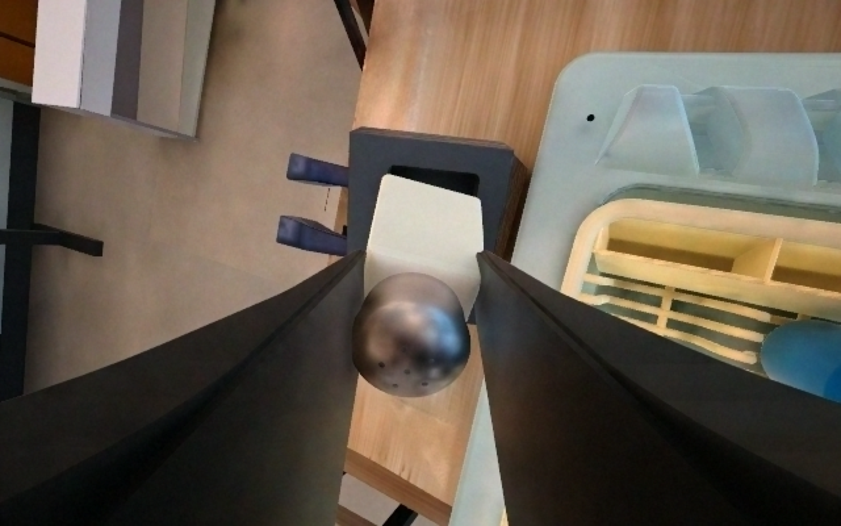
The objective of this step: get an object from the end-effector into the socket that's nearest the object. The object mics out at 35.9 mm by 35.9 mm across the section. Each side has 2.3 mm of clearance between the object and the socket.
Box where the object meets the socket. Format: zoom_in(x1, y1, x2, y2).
zoom_in(260, 80, 590, 410)
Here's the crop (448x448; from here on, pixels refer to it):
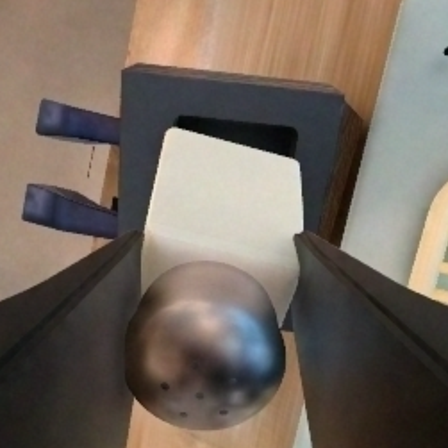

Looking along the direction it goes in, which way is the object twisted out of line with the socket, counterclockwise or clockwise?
It's twisted 9° clockwise out of line.
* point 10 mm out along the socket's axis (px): (229,190)
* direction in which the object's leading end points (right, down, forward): [0.04, -0.43, 0.90]
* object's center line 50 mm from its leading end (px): (208,300)
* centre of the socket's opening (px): (229,181)
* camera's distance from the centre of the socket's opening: 17.7 cm

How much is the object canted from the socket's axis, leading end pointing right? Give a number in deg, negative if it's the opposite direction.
0

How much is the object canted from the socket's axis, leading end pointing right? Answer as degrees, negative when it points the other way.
0

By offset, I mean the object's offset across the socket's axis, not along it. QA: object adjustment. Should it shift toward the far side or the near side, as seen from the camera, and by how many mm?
Far side, 3 mm
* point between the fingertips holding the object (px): (215,247)
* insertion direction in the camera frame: [0.03, -0.40, 0.92]
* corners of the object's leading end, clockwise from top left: (168,123), (301,159), (262,275), (141,245)

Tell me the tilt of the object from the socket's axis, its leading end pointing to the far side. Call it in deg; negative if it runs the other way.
-2

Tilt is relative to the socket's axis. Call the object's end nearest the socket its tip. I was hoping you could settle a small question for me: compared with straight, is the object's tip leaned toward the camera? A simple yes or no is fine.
Yes
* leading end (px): (218,204)

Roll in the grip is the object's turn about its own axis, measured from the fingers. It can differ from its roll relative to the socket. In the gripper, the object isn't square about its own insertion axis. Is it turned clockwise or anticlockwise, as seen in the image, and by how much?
clockwise, 14°

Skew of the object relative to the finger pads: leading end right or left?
right
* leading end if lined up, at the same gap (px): (228,216)
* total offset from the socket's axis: 5 mm
